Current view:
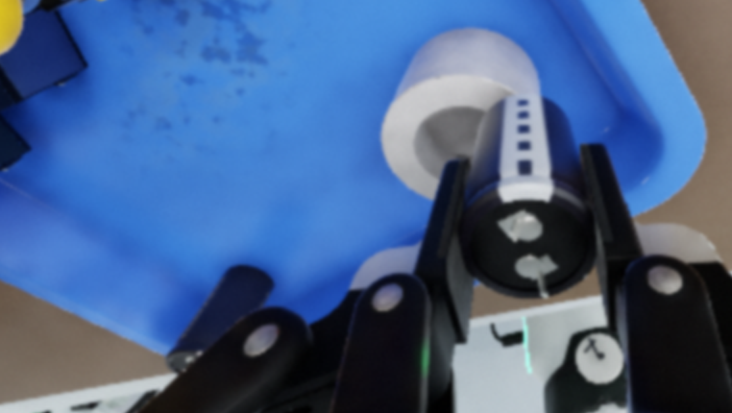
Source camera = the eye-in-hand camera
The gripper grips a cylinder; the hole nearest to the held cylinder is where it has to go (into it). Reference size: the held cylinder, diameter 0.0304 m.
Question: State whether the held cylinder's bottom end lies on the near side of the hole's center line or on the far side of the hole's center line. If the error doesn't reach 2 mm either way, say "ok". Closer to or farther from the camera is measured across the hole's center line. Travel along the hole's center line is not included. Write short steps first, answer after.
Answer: Leading end at (524, 136), hole at (463, 148)
Gap along the axis ≈ 8.3 mm
Pushed straight in, it lands at (524, 122)
Its miss has a component of 30.1 px to the near side
Scale that way ≈ 2.32 px/mm
Offset = 30.1 / 2.32 = 13.0 mm
Final answer: Near side
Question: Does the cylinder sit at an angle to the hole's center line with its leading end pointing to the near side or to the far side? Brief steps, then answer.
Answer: If it were straight, the cylinder would be seen about 36° from end-on
It's seen about 26° from end-on
Its tail end leans 36 - 26 = 10° to the near side, so its leading end points to the far side
Final answer: Far side
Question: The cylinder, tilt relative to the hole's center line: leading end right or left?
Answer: Right
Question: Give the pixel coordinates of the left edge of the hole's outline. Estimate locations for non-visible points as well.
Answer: (413, 145)
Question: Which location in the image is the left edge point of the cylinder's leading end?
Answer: (478, 133)
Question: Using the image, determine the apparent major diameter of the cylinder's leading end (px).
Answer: 94 px
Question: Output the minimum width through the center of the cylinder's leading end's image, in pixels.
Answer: 83 px
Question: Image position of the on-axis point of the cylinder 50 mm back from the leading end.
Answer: (528, 241)
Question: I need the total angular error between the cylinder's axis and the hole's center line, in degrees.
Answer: 10 degrees
